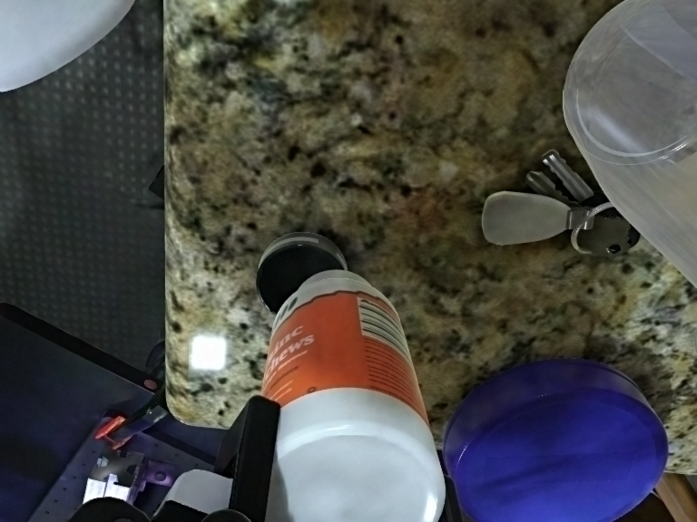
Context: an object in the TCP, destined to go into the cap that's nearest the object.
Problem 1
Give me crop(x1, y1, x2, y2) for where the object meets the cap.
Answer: crop(110, 122, 510, 522)
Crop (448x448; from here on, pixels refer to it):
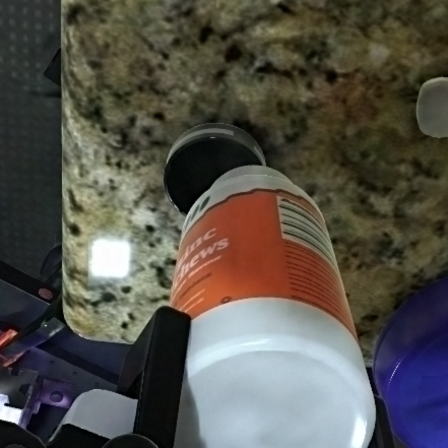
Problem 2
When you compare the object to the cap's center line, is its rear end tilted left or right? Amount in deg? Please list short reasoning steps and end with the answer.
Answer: Leading end at (252, 209)
50 mm back along its center line: (257, 287)
If it were straight, that would be at (252, 299)
The difference has a component of 3.3 px right
At about 3.28 px/mm, that's 3.3 / 3.28 = 1.0 mm
Its rear end leans asin(1.0 / 50) = 1° that way, so its leading end points left
Answer: right, 1°
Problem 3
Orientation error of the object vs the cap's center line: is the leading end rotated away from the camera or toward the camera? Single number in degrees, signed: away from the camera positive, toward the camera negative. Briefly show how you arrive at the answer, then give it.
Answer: Leading end at (252, 209)
50 mm back along its center line: (257, 287)
If it were straight, that would be at (252, 299)
The difference has a component of 11.3 px toward the camera
At about 2.54 px/mm, that's 11.3 / 2.54 = 4.4 mm
Its rear end leans asin(4.4 / 50) = 5° that way, so its leading end points away from the camera
Answer: 5
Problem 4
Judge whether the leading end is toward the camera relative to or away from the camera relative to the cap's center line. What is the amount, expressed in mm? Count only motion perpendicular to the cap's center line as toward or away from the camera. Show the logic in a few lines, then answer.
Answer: Leading end at (252, 209), cap at (215, 183)
Gap along the axis ≈ 8.4 mm
Pushed straight in, it lands at (252, 197)
Its miss has a component of 12.5 px away from the camera
Scale that way ≈ 2.19 px/mm
Offset = 12.5 / 2.19 = 5.7 mm
Answer: away, 5.7 mm
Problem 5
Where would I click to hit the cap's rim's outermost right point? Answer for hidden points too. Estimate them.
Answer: (263, 185)
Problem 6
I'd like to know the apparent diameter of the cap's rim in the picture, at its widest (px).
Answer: 97 px
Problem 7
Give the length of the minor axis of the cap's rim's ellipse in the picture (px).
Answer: 82 px
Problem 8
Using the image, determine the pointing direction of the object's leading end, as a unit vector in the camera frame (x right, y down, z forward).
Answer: [-0.05, -0.39, 0.92]
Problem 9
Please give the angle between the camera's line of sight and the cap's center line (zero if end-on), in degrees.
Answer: 31°
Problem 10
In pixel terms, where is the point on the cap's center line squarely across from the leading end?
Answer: (213, 194)
